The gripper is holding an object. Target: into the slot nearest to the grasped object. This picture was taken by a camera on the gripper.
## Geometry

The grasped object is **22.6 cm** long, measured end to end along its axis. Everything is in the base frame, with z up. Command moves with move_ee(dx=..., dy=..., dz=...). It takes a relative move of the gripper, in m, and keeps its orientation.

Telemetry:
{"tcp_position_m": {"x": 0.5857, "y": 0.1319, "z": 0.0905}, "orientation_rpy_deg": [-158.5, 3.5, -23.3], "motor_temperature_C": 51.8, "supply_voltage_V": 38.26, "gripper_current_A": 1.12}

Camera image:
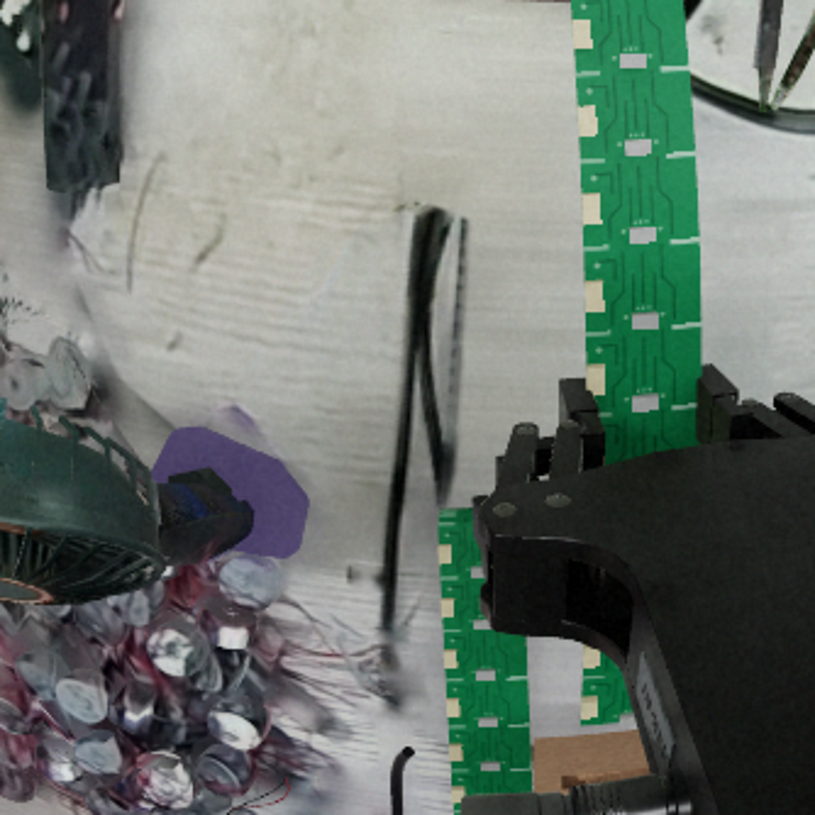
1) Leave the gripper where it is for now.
move_ee(dx=0.0000, dy=0.0000, dz=0.0000)
